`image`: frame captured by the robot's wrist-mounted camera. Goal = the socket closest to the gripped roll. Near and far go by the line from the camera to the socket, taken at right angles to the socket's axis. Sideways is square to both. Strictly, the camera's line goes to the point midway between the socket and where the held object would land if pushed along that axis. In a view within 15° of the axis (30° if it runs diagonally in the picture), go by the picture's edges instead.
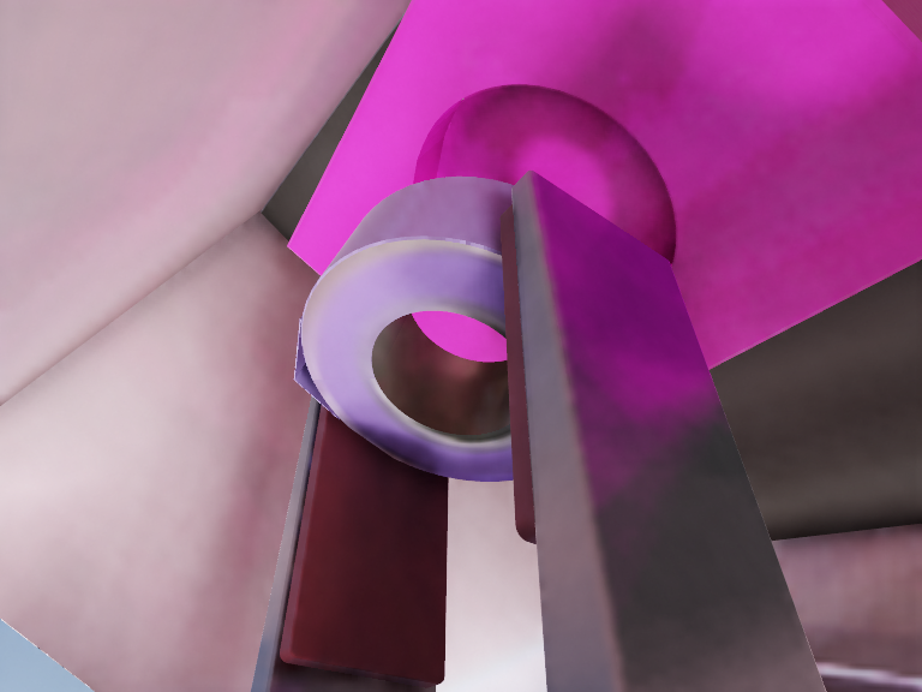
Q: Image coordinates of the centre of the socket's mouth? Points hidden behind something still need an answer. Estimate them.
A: (526, 223)

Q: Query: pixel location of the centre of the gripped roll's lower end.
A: (467, 307)

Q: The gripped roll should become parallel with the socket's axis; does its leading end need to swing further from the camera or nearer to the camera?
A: nearer

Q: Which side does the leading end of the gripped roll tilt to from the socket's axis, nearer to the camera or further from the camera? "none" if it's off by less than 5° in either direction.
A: further

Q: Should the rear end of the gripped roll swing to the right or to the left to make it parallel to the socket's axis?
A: left

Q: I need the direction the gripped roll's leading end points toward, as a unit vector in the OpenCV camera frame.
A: [0.24, -0.62, 0.75]

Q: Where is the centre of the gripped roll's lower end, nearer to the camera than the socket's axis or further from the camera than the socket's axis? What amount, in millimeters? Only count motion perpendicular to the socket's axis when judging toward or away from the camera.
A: 3.0 mm further

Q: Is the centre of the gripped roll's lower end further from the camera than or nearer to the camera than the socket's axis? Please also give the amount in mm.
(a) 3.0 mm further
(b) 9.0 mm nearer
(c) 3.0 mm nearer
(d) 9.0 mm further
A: a

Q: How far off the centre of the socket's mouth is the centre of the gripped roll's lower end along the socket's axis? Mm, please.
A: 21.3 mm

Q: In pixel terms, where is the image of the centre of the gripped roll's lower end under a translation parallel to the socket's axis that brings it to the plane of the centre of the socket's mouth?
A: (522, 237)

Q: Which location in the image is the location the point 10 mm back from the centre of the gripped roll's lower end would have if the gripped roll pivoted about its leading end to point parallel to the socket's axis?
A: (436, 346)

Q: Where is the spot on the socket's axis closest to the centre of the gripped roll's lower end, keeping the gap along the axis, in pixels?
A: (470, 293)

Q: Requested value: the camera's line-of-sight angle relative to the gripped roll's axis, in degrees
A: 39
